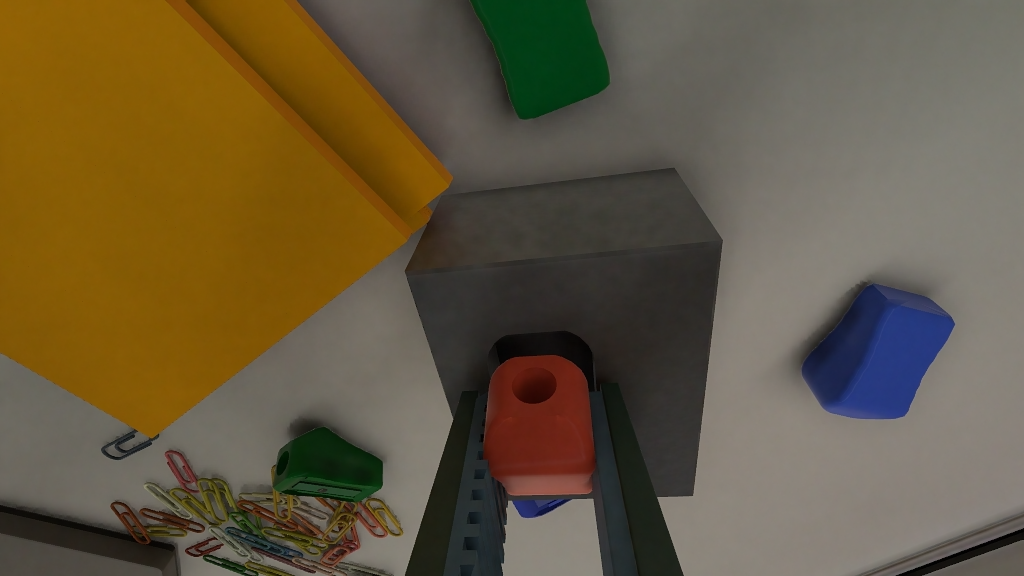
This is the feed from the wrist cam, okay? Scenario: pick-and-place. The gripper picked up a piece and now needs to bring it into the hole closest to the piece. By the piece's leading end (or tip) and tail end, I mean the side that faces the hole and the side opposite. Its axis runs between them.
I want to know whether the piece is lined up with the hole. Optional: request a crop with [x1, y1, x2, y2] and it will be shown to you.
[420, 270, 700, 550]
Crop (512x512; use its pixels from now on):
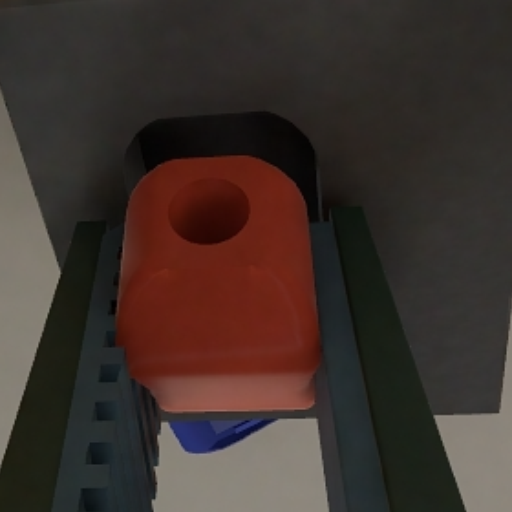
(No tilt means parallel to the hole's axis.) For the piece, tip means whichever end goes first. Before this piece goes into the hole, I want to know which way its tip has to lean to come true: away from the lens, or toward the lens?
Away from the lens
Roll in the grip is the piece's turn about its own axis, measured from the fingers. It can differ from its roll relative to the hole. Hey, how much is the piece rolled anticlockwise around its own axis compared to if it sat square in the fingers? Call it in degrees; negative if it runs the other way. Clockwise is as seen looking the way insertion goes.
1
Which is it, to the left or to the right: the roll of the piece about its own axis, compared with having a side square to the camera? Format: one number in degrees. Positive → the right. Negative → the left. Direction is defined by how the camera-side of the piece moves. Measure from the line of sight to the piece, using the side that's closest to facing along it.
-5
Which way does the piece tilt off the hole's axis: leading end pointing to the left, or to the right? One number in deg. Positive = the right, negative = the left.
-1
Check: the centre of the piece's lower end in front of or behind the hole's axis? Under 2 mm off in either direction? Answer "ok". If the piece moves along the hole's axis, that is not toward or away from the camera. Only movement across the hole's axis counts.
ok
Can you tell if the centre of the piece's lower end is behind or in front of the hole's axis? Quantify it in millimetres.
behind, 0.5 mm
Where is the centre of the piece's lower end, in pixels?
(224, 256)
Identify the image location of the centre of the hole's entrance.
(229, 235)
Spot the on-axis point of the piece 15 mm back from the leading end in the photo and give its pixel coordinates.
(225, 380)
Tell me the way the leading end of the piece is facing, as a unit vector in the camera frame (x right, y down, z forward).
[0.04, -0.64, 0.76]
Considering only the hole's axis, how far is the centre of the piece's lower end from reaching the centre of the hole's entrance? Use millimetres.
2.8 mm
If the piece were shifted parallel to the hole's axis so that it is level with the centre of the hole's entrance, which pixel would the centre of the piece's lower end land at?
(224, 238)
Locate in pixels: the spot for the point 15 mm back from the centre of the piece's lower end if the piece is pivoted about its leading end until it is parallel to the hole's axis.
(222, 372)
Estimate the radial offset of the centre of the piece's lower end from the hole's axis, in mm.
0.8 mm
